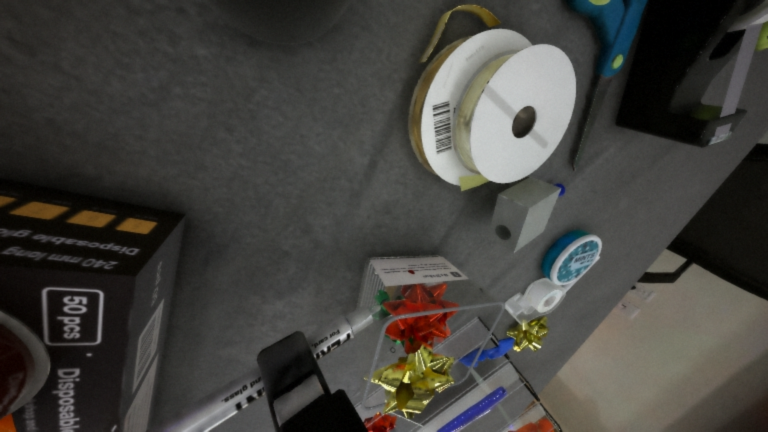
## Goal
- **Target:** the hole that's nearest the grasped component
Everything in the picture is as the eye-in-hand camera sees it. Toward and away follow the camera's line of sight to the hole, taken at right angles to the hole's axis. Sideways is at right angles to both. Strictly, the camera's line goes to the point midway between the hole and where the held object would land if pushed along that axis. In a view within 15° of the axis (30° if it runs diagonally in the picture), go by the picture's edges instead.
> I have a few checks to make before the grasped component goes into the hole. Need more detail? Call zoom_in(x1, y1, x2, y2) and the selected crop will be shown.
zoom_in(250, 110, 550, 410)
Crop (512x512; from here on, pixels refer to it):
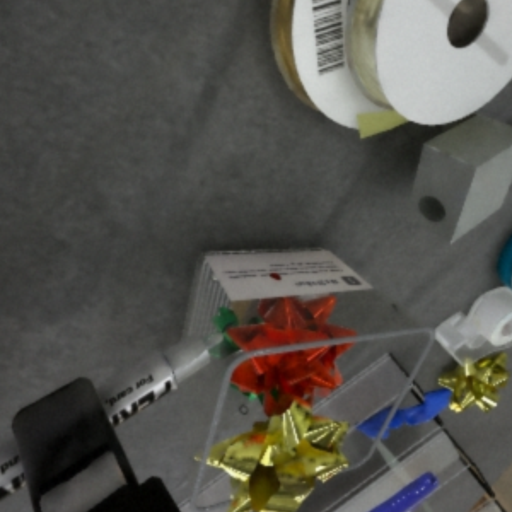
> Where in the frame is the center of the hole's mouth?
(431, 209)
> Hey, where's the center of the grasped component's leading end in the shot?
(222, 335)
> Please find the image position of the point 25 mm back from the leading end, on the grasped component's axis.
(159, 374)
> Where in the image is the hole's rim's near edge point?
(441, 203)
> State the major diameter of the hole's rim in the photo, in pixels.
30
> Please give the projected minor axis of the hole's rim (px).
21
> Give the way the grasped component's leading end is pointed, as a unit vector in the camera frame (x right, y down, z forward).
[0.82, -0.32, 0.48]
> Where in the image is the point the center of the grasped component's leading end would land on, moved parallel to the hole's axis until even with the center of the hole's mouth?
(434, 200)
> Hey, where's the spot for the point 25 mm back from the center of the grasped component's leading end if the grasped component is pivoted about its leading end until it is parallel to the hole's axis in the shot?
(159, 375)
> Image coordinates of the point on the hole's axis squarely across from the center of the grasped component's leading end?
(223, 344)
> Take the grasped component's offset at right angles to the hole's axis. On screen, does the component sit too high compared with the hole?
Yes
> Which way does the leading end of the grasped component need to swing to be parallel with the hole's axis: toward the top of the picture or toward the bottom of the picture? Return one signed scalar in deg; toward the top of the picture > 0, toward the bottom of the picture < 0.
1
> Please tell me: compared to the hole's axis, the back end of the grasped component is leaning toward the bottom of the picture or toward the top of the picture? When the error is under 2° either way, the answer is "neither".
neither
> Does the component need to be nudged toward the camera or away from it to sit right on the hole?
Away from it
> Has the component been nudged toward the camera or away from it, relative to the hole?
Toward it
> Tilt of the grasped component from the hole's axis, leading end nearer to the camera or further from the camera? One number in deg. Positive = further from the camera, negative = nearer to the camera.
5
